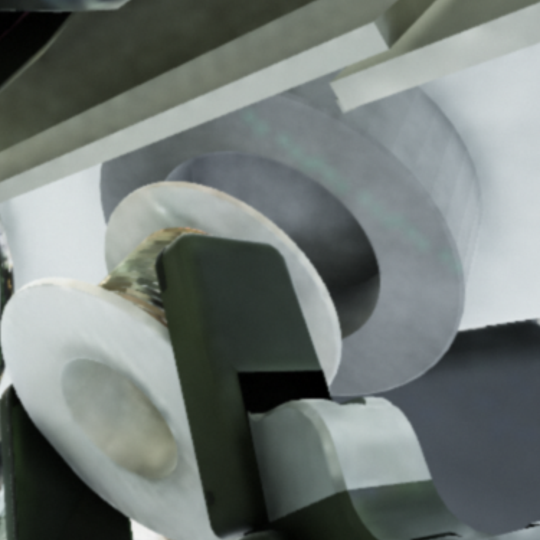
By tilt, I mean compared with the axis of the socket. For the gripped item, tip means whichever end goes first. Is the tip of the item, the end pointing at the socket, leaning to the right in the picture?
Yes

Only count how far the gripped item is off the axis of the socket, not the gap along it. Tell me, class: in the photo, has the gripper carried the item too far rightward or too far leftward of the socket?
It has carried it too far leftward.

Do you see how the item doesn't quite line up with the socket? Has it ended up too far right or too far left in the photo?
It's ended up too far left.

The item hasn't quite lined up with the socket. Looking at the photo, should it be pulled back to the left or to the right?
It should be pulled back to the right.

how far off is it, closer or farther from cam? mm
closer, 5 mm
